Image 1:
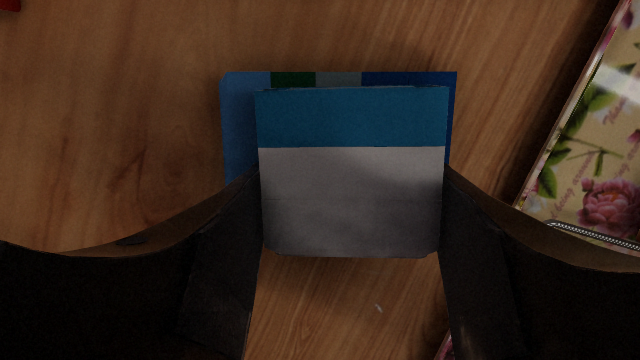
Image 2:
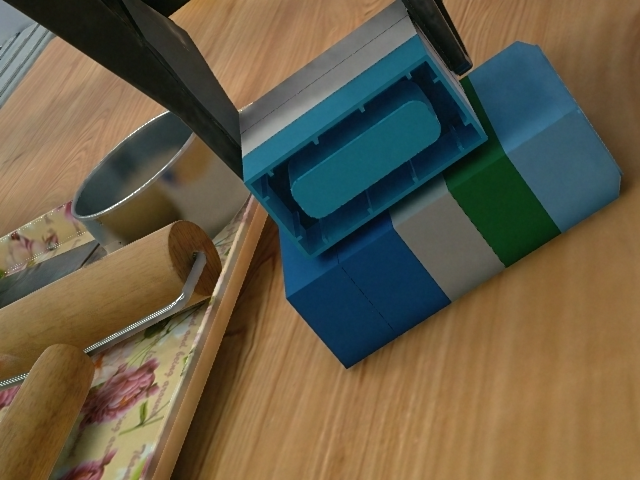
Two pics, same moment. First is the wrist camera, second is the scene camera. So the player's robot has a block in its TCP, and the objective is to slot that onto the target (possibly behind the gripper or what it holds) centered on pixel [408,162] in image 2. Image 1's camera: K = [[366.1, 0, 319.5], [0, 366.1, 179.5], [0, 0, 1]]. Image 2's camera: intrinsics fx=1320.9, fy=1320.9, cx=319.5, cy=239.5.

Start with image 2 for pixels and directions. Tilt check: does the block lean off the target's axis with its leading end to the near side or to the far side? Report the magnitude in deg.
Near side, 1 degree

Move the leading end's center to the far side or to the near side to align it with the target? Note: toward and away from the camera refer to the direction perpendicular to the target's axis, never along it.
Near side

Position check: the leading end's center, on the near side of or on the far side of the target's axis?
Far side

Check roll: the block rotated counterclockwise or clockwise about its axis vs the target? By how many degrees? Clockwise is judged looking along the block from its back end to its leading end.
Counterclockwise, 1 degree
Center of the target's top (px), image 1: (336, 148)
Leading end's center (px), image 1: (350, 157)
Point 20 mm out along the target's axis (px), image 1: (333, 156)
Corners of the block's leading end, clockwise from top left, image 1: (272, 87), (430, 84), (422, 222), (280, 220)
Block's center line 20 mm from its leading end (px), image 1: (349, 168)
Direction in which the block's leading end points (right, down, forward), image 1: [0.09, -0.28, 0.96]
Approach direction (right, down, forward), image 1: [0.09, -0.25, 0.96]
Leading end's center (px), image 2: (384, 162)
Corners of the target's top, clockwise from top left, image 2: (275, 203), (520, 36), (569, 112), (284, 299)
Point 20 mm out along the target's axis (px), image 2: (371, 114)
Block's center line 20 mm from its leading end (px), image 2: (347, 114)
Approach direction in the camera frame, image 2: [0.58, 0.70, 0.42]
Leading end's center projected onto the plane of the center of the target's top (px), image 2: (389, 168)
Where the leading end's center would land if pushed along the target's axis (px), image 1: (350, 156)

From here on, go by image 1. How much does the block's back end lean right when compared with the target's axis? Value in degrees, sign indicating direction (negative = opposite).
0
